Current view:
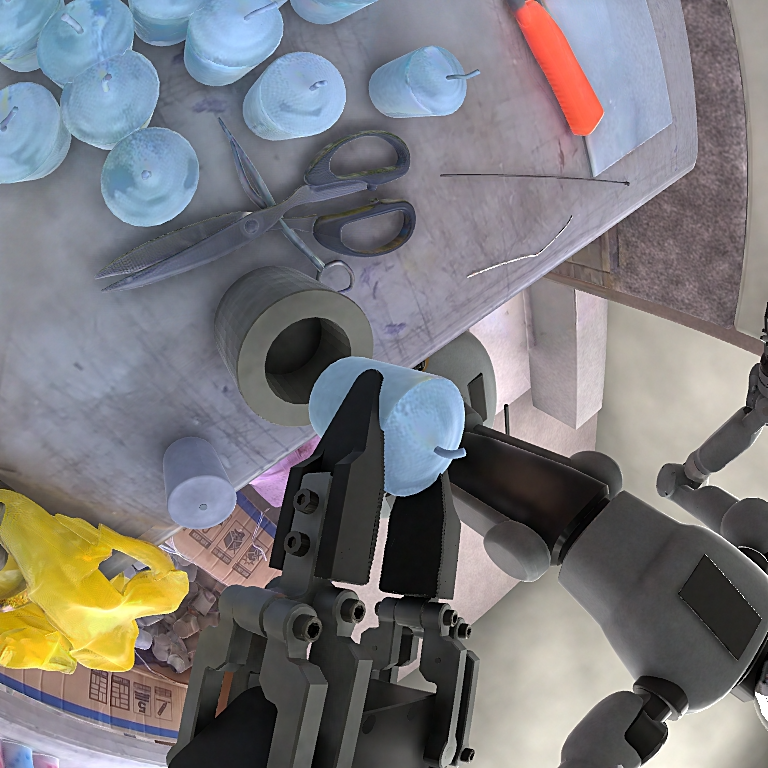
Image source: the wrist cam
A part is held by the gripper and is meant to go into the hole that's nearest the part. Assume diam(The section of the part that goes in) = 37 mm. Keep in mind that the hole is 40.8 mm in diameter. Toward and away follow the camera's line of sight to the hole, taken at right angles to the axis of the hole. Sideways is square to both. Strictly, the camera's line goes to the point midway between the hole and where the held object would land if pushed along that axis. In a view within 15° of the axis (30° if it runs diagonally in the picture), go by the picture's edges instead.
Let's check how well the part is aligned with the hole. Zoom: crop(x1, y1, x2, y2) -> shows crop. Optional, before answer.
crop(210, 280, 570, 640)
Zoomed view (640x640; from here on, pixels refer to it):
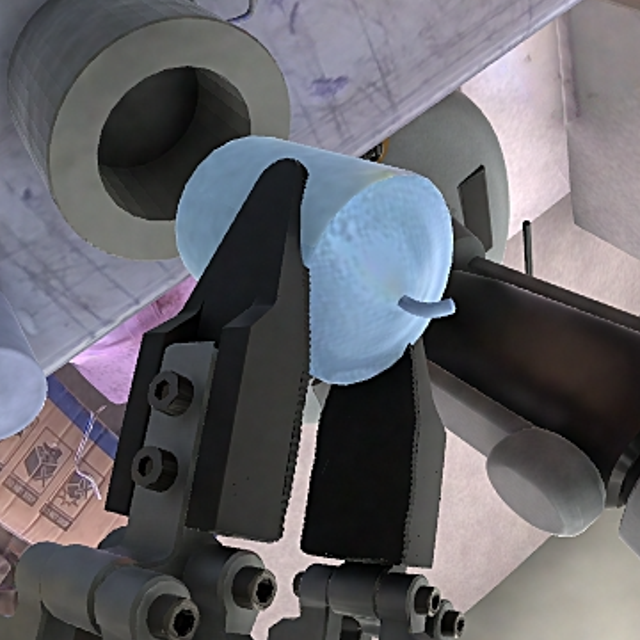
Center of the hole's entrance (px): (177, 146)
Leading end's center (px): (242, 213)
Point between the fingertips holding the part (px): (343, 213)
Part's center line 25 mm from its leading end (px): (321, 253)
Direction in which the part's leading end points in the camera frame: [-0.64, -0.26, 0.72]
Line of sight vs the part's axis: 40°
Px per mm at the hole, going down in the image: 4.1

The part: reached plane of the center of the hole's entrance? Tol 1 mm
No
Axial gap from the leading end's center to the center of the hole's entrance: 34.8 mm
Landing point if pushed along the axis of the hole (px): (176, 148)
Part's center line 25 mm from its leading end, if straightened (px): (306, 276)

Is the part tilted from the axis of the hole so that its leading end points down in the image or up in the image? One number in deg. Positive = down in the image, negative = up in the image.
+11

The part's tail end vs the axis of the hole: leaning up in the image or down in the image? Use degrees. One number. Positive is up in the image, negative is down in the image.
+11
